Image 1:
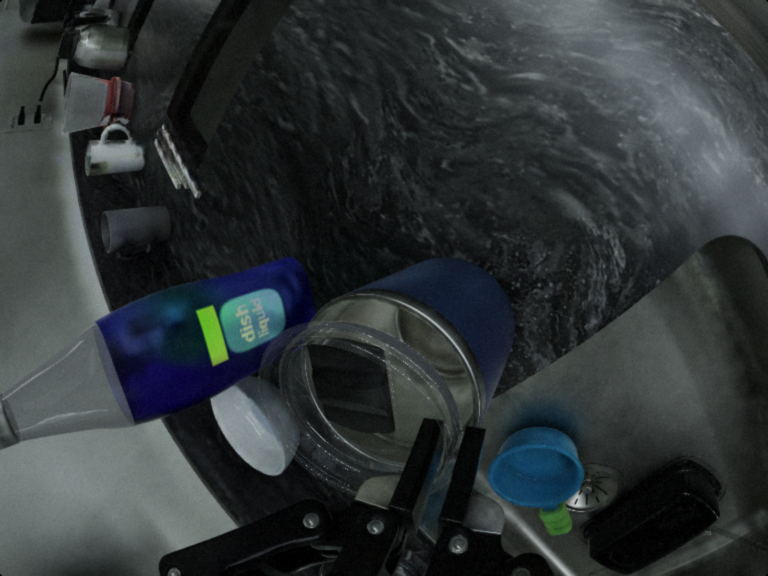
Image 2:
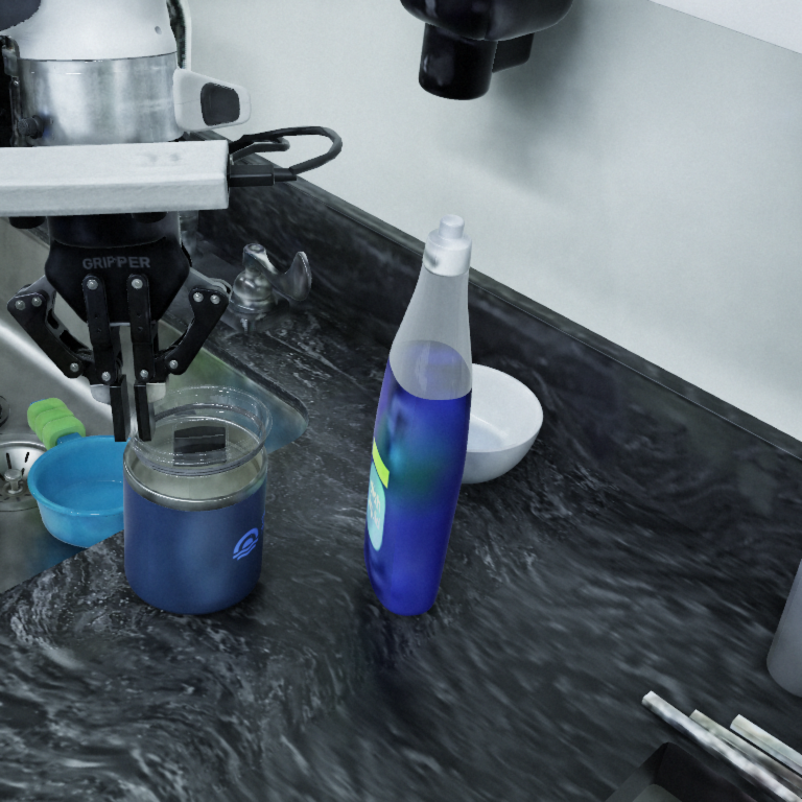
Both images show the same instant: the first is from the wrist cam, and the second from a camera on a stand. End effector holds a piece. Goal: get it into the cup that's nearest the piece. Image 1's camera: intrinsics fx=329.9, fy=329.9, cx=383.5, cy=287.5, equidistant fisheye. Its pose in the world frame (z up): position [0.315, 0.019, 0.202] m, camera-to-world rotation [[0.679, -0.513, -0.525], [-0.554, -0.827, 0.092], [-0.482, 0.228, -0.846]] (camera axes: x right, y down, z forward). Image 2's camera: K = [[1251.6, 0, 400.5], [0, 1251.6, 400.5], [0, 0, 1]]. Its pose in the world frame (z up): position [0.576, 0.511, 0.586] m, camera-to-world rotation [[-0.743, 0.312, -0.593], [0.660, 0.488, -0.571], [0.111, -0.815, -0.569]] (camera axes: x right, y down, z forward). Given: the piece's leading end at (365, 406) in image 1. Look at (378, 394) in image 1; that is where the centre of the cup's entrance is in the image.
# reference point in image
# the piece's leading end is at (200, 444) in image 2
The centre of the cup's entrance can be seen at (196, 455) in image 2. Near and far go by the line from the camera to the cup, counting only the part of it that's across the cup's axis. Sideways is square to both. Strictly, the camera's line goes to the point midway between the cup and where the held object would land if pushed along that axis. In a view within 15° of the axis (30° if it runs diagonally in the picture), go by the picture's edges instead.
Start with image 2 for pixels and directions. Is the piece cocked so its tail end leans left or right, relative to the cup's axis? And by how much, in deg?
left, 5.9 degrees

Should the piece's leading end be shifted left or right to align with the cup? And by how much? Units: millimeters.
left, 2.8 mm

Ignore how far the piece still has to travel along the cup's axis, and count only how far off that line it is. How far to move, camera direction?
3.0 mm toward the camera.

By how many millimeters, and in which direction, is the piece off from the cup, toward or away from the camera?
3.0 mm away from the camera
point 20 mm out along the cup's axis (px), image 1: (352, 418)
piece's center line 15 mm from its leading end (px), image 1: (348, 428)
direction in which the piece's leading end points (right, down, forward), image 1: [0.38, -0.32, 0.87]
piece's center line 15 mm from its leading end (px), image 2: (198, 423)
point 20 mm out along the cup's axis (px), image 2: (196, 429)
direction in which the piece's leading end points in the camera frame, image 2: [0.00, 0.86, 0.50]
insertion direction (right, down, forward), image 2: [-0.11, 0.82, 0.57]
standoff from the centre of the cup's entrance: 6.8 mm
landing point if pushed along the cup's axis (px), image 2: (200, 452)
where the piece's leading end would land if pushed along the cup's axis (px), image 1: (373, 398)
